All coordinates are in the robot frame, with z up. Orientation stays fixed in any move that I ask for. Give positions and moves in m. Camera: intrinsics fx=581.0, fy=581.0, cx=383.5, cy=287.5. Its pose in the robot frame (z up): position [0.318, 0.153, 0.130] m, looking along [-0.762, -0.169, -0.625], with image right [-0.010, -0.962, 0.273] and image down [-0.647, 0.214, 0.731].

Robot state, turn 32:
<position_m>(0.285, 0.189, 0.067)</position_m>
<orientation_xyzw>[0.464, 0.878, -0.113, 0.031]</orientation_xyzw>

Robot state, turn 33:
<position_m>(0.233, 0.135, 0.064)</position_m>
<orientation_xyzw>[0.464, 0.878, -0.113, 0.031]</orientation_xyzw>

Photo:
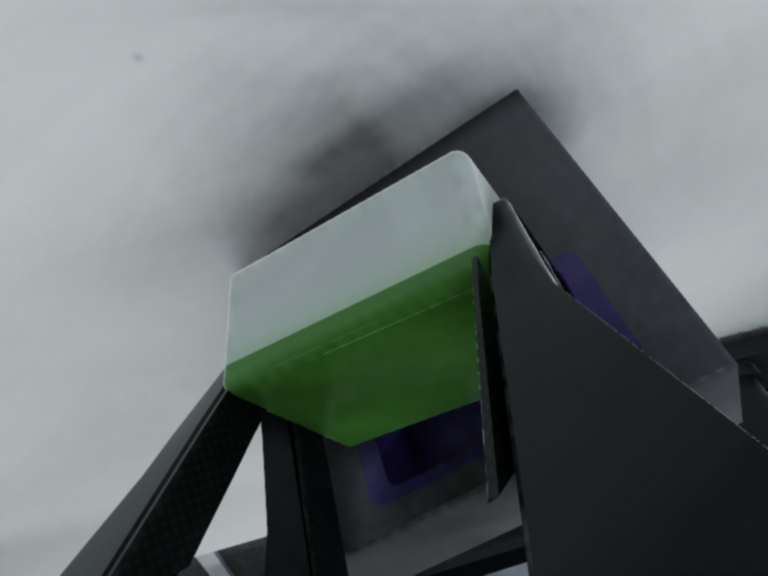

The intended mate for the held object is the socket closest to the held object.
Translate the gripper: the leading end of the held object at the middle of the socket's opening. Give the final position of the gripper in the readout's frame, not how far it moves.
(0.227, 0.129, 0.067)
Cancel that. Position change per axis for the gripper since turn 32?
(-0.052, -0.054, -0.003)
